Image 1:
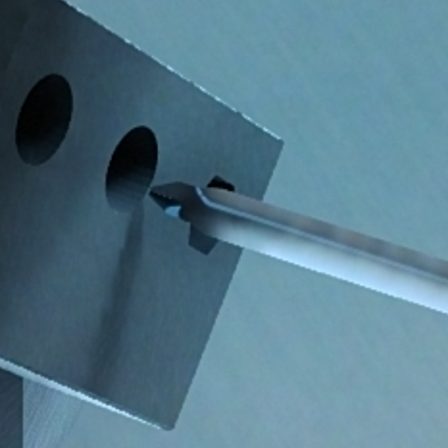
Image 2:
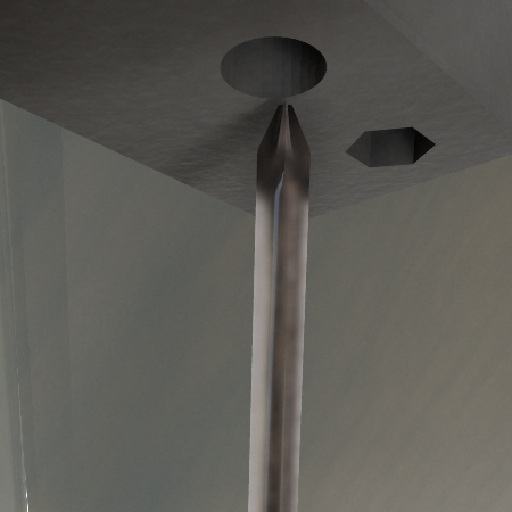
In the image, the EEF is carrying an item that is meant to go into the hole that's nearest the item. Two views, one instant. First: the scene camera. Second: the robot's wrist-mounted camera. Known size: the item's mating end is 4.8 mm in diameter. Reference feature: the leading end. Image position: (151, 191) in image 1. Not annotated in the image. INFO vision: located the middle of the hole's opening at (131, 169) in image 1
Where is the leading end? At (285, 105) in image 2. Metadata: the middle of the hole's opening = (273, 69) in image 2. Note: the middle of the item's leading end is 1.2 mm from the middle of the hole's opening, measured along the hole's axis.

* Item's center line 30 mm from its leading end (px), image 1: (403, 272)
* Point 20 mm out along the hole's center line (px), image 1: (298, 225)
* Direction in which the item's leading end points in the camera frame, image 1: [-0.84, -0.25, 0.48]
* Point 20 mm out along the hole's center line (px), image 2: (266, 323)
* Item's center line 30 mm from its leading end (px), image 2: (274, 455)
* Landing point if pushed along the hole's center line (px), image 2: (285, 89)
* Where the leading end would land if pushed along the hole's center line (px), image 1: (141, 188)
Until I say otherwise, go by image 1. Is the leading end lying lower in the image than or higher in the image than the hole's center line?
Lower
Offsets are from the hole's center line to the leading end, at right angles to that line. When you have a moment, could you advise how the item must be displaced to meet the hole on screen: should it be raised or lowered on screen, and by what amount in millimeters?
Raised, 1.5 mm
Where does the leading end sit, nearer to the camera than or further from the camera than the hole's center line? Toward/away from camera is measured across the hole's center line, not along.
Further
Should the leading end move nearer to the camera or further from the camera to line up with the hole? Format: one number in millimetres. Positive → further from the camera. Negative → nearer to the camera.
-3.0
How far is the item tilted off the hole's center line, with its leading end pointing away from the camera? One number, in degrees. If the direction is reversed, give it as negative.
1
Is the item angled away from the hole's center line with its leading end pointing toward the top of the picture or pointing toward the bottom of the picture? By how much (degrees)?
Down, 1 degree
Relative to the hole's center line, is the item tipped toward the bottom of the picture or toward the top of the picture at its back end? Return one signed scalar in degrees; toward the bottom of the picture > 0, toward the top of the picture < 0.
-1
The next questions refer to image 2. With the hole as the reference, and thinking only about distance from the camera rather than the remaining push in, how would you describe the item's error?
Further from the camera than the target
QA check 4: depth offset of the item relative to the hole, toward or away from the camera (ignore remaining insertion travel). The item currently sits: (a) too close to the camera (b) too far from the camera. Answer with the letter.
b
